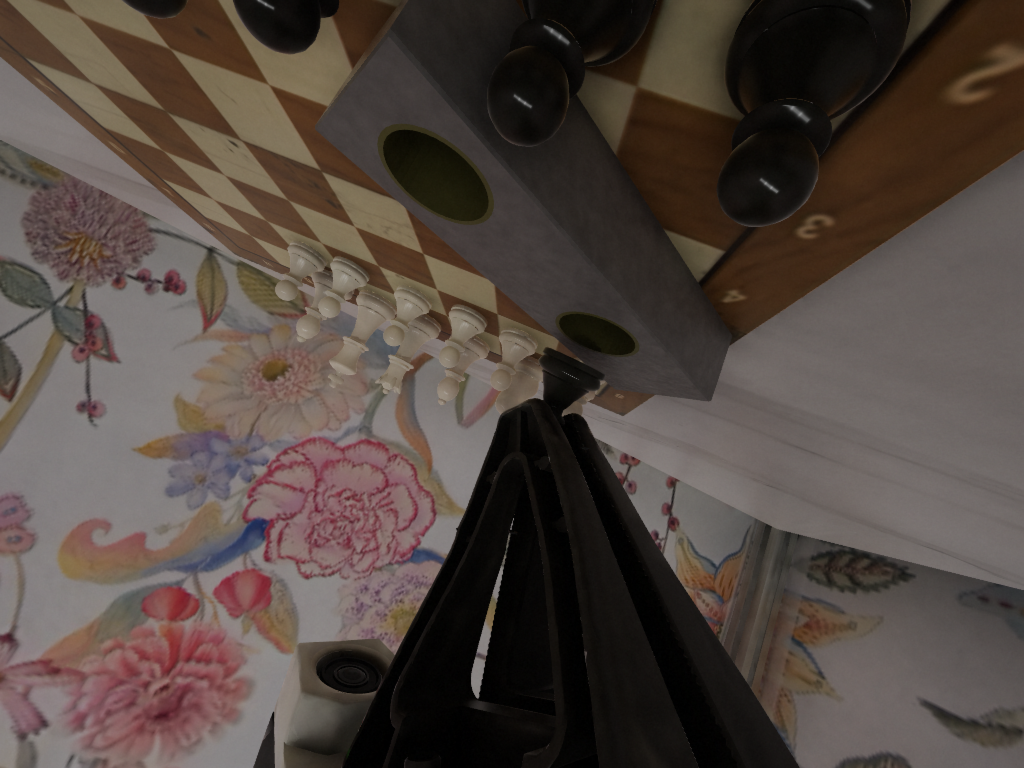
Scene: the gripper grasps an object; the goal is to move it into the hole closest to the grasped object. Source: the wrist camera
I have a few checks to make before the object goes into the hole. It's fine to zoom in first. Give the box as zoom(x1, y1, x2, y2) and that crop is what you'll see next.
zoom(480, 250, 670, 440)
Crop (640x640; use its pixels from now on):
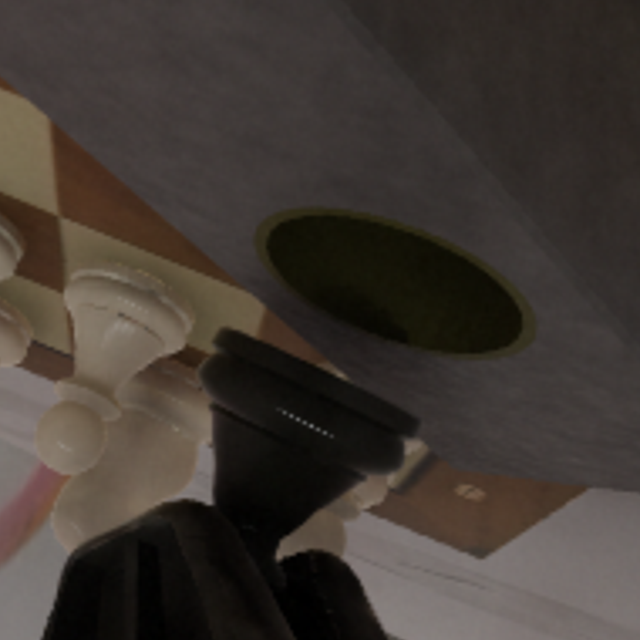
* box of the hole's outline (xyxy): [266, 215, 523, 353]
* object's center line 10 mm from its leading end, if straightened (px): [268, 500]
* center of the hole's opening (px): [391, 288]

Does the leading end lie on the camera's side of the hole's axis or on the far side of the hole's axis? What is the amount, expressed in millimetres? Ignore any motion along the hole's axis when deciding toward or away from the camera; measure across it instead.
far side, 7 mm

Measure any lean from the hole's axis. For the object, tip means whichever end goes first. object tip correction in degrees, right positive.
-3.8
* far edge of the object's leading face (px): [323, 375]
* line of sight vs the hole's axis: 66.7°
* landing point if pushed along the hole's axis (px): [346, 311]

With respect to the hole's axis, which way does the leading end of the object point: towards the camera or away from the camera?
towards

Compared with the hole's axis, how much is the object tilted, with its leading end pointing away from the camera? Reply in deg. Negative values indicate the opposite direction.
-17.6
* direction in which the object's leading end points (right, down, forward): [0.43, -0.90, -0.09]
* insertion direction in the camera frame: [0.40, -0.89, 0.22]
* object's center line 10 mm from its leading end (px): [258, 499]

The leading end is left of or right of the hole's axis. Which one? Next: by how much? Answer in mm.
left, 2 mm

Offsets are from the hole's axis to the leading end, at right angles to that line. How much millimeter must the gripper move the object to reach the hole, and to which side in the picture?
2 mm to the right
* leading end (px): [321, 371]
